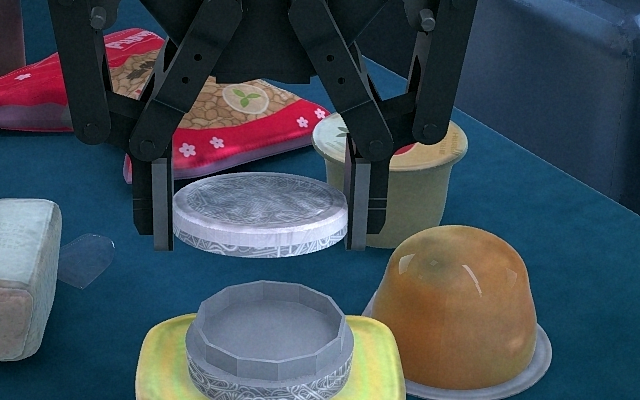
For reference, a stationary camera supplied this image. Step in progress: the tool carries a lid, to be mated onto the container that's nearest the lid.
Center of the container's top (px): (270, 319)
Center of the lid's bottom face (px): (260, 225)
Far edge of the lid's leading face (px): (260, 195)
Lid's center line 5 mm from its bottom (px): (260, 211)
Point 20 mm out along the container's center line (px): (270, 272)
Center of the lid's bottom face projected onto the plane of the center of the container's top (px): (259, 319)
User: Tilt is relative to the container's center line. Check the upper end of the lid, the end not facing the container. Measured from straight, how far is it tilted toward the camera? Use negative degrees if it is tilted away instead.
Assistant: -8°
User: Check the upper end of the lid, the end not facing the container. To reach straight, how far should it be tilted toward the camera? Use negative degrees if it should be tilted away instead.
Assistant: 8°
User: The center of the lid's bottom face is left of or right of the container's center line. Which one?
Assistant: Left
